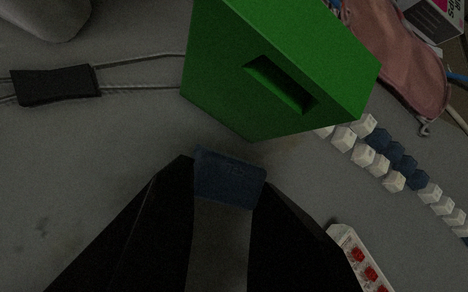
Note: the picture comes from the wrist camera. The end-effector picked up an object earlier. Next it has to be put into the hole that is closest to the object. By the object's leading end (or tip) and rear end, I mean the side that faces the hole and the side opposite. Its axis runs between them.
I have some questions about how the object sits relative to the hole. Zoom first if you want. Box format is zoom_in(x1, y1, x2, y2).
zoom_in(130, 0, 400, 270)
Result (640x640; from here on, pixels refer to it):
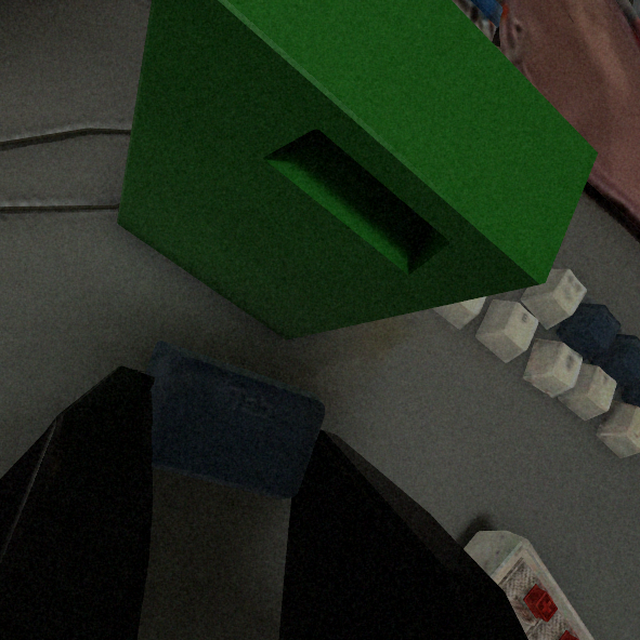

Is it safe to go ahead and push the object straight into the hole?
Not yet. Swing the object's rear end 10 degrees to the left and 13 degrees toward the viewer, pivoting on its leading end. Move the object 1.9 mm to the right and 6.3 mm toward the viewer. Then push it straight in.
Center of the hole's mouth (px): (361, 205)
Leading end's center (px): (251, 372)
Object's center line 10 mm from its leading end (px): (228, 437)
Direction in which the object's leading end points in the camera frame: [0.33, -0.94, 0.02]
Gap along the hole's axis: 28.7 mm
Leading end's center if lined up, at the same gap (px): (268, 370)
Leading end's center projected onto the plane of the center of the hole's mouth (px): (338, 221)
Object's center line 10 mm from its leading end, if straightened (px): (216, 432)
